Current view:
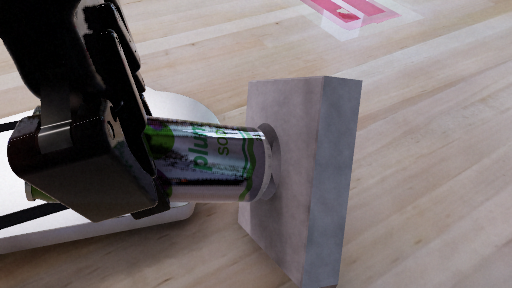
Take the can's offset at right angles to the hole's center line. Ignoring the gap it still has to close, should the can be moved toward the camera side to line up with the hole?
Yes
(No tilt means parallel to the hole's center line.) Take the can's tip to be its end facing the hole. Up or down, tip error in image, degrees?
Down 3°
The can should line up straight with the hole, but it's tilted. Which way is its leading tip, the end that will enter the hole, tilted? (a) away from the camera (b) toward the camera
a
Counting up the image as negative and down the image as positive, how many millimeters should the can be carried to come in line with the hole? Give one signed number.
-3 mm
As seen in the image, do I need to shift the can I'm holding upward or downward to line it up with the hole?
upward
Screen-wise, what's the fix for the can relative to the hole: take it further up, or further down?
Take it further up on the screen.
